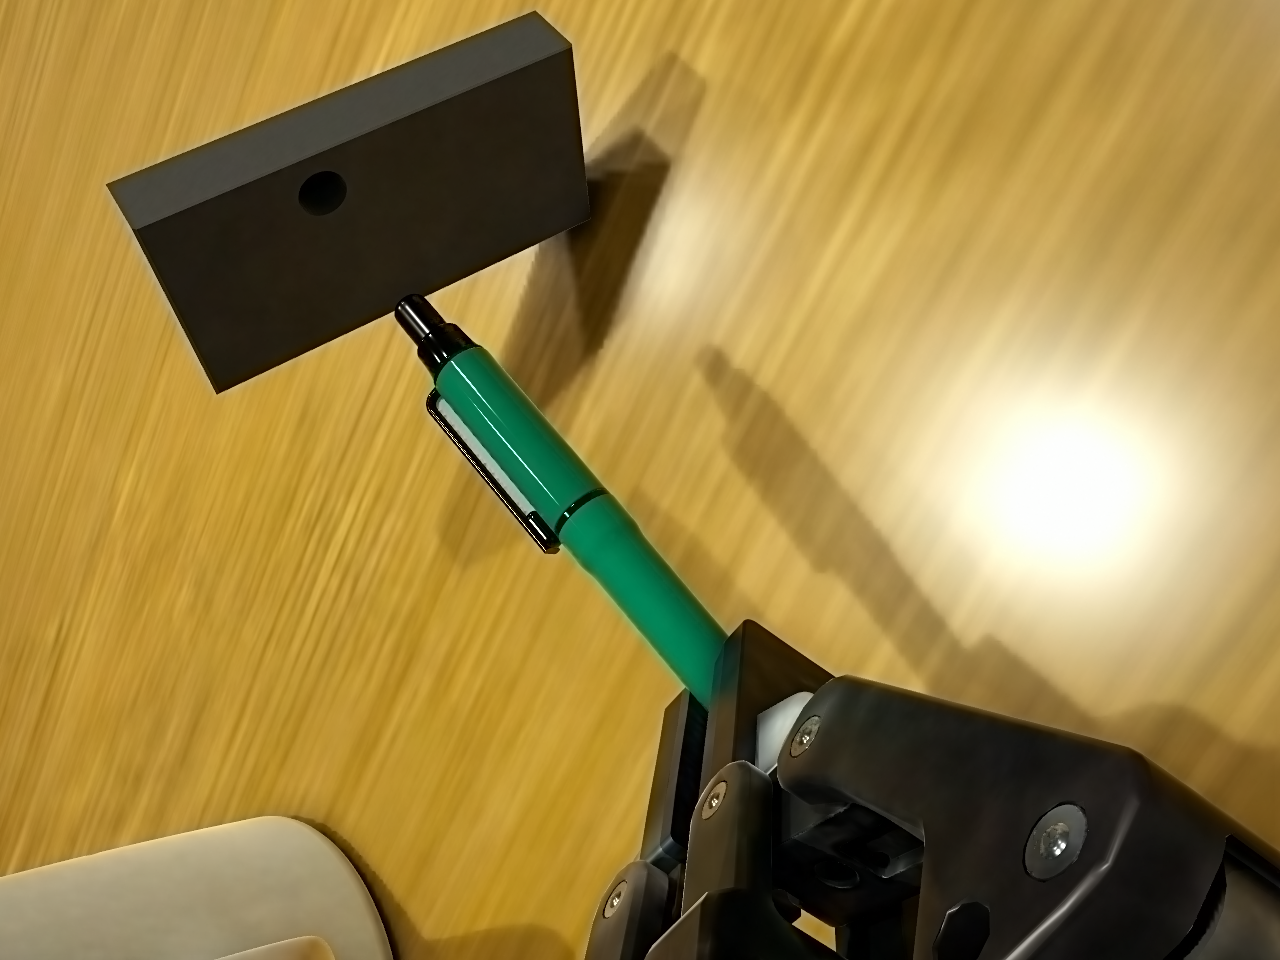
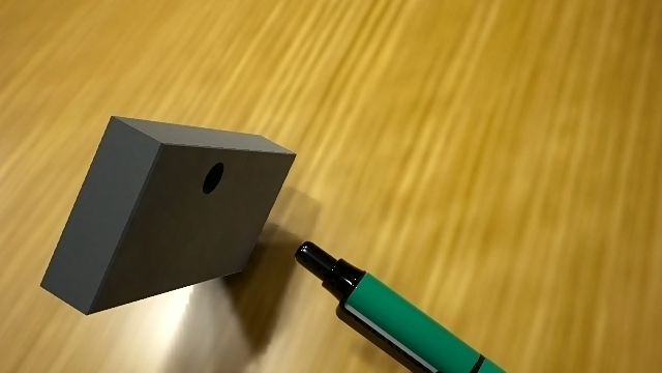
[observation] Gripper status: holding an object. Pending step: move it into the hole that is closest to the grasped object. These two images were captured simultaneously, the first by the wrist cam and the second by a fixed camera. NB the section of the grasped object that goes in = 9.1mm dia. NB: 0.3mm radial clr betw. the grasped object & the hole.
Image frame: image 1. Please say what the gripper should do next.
Tilt the object's tail end 2.5° left and 9.7° to the near side, pivoting on its leading end. Shift the object 6 mm to the near side. Then guide it straight in.
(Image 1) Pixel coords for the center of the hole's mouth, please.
(322, 193)
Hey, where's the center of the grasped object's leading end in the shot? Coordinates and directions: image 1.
(406, 303)
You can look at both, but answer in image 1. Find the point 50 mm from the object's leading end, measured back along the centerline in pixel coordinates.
(569, 498)
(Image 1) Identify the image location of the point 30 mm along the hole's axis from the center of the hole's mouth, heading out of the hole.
(391, 284)
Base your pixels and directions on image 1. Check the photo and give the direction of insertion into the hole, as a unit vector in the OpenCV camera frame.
[-0.54, -0.66, 0.52]
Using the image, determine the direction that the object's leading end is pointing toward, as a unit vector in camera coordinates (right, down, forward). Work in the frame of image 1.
[-0.62, -0.70, 0.36]
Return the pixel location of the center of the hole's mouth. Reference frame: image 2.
(213, 178)
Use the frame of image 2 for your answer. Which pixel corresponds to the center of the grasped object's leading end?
(299, 248)
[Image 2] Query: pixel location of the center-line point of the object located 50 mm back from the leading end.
(456, 363)
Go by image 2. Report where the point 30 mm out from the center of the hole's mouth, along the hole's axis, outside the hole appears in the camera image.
(307, 229)
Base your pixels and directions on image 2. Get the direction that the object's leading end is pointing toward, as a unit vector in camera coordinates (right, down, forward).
[-0.81, -0.57, 0.15]
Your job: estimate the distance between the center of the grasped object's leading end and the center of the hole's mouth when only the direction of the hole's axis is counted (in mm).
30 mm
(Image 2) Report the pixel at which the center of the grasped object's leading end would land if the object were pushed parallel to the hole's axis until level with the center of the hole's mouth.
(207, 197)
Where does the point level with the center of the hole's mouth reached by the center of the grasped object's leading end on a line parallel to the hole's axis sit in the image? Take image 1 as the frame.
(338, 214)
